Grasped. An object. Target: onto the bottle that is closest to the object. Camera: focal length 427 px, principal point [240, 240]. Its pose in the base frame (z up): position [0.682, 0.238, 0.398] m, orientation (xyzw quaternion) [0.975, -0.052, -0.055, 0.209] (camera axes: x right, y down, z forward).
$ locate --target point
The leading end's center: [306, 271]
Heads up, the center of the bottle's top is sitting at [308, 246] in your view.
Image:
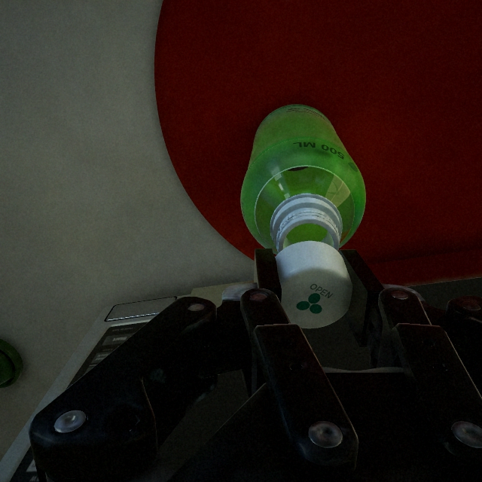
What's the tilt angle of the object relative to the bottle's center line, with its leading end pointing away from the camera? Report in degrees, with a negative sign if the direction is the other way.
-9
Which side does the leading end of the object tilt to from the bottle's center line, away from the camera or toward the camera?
toward
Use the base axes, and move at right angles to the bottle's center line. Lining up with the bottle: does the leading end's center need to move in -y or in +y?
+y
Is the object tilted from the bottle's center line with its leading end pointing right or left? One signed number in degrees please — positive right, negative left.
-4
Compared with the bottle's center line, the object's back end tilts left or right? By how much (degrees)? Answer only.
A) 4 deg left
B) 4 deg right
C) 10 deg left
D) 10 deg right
B
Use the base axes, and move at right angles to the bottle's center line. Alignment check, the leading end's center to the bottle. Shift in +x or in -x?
+x
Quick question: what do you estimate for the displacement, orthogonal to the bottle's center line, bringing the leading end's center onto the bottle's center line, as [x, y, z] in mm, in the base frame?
[1.7, 5.5, 0.0]
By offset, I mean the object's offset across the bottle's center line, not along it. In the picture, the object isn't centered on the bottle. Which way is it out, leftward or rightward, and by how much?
Leftward, 2.0 mm
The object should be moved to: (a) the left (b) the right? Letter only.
b
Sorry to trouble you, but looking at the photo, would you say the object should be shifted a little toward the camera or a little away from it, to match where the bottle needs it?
toward
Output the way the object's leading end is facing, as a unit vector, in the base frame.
[-0.07, 0.15, -0.99]
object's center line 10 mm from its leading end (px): [310, 287]
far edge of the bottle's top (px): [311, 273]
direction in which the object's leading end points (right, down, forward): [-0.01, -0.53, 0.85]
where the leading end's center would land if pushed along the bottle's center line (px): [305, 259]
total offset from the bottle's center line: 5.7 mm
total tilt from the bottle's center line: 9 deg
